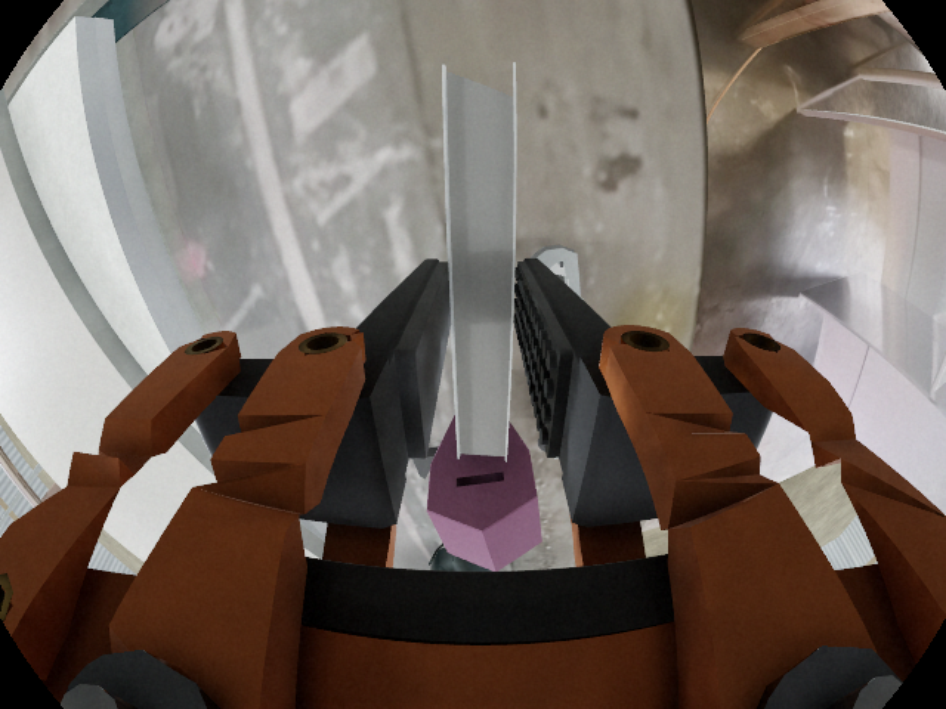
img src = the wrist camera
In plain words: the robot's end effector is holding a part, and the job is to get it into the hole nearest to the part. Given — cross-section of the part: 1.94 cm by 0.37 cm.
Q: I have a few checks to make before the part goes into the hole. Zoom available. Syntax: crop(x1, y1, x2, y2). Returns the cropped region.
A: crop(370, 280, 660, 570)
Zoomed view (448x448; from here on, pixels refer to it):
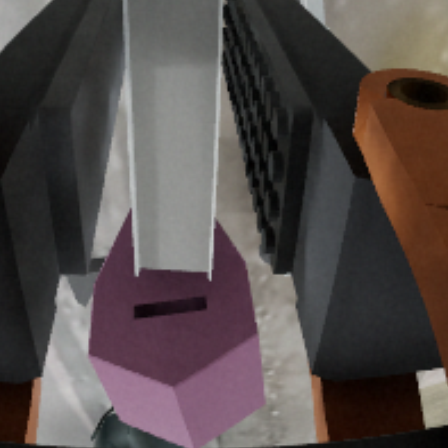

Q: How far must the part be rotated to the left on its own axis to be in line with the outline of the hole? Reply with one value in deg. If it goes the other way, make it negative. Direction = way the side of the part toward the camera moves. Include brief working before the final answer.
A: Across its leading end, its midline runs from (136, 270) to (211, 275)
Matched to the hole, that would run from (136, 273) to (211, 271)
So it's rolled about 7° to the left
So: -7

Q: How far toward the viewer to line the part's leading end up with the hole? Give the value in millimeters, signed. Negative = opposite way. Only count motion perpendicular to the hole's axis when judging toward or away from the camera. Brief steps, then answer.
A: Leading end at (173, 273), hole at (169, 307)
Gap along the axis ≈ 16.1 mm
Pushed straight in, it lands at (183, 311)
Its miss has a component of 6.7 px toward the viewer
Scale that way ≈ 2.73 px/mm
Offset = 6.7 / 2.73 = 2.5 mm
So: -2.5

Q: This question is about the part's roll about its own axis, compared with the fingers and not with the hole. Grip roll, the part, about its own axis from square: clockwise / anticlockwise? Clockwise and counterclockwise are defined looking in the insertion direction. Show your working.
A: Across its leading end, its midline runs from (136, 270) to (211, 275)
Square in the fingers, that would run from (136, 273) to (211, 272)
So it's rolled about 5° clockwise
So: clockwise

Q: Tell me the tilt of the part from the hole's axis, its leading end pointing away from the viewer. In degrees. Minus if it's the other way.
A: -1

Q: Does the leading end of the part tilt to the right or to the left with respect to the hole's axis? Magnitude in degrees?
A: left, 10°

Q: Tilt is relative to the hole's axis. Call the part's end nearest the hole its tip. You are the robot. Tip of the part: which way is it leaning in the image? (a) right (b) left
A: b

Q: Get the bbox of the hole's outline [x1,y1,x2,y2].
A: [133, 295, 207, 319]

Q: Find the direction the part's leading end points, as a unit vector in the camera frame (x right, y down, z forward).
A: [0.02, 0.87, 0.49]

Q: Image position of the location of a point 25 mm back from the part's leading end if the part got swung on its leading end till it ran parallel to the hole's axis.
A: (155, 200)

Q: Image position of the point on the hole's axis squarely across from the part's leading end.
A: (159, 269)
